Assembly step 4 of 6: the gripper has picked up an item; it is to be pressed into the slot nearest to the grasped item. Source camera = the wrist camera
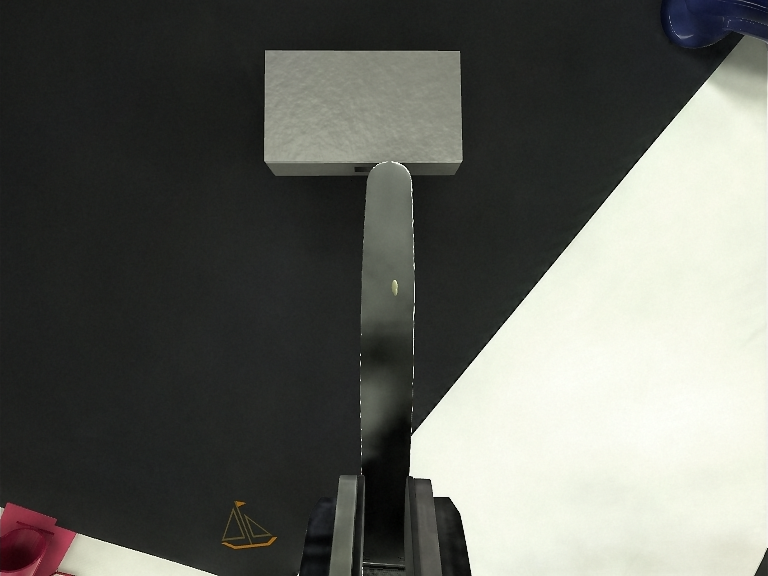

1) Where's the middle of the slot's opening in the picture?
[379, 169]
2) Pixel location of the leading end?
[389, 163]
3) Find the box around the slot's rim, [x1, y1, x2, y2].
[353, 166, 405, 172]
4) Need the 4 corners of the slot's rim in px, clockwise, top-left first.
[353, 166], [405, 166], [404, 171], [354, 172]
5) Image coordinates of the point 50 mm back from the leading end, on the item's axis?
[388, 343]
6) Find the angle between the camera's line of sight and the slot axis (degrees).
70.1°
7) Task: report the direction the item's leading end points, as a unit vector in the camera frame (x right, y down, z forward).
[0.01, -1.00, -0.04]
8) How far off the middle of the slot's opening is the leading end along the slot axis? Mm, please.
1 mm
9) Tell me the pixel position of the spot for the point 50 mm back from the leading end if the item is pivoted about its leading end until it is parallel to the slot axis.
[391, 345]
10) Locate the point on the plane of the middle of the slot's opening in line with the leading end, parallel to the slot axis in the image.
[389, 159]
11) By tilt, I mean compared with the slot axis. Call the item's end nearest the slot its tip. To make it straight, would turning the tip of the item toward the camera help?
No
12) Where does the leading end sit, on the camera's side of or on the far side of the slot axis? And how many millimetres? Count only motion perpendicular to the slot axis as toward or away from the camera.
camera's side, 8 mm
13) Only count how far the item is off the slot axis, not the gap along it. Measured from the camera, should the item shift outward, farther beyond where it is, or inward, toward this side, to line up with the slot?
Outward
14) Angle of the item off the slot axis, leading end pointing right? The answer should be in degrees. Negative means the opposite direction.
1.0
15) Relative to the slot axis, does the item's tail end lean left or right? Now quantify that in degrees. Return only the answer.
left, 1.0°
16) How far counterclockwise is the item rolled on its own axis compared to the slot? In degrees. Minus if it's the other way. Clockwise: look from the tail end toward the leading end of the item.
5.5
